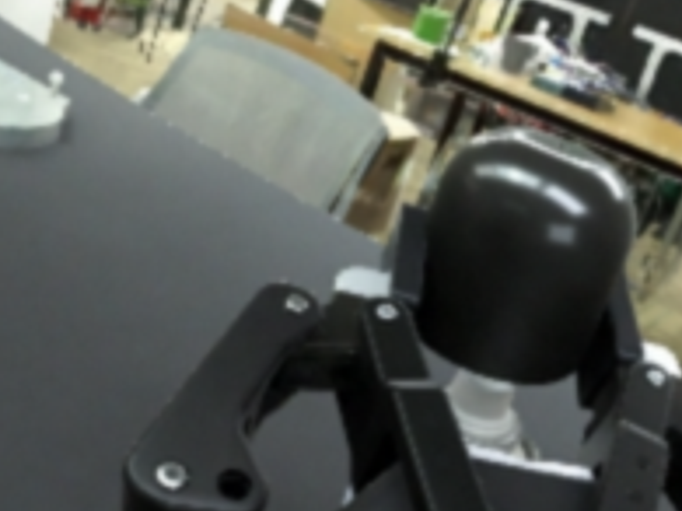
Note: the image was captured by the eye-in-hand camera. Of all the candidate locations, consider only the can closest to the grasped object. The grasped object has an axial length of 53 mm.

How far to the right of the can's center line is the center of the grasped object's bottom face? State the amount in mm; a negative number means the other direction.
-5.3
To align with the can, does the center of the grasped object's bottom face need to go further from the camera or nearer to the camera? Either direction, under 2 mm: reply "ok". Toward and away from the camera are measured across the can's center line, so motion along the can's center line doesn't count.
further
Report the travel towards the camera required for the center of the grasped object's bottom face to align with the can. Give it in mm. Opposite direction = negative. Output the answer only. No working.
-5.1
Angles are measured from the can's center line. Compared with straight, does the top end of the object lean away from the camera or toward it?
toward
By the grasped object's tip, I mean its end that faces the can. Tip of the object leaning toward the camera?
No
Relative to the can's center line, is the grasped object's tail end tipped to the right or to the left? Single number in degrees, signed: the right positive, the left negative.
0.7
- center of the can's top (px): [488, 376]
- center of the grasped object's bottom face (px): [489, 325]
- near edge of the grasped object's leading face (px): [468, 371]
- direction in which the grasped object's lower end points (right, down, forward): [-0.32, 0.92, 0.22]
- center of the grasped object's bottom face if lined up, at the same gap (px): [510, 325]
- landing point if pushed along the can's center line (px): [467, 377]
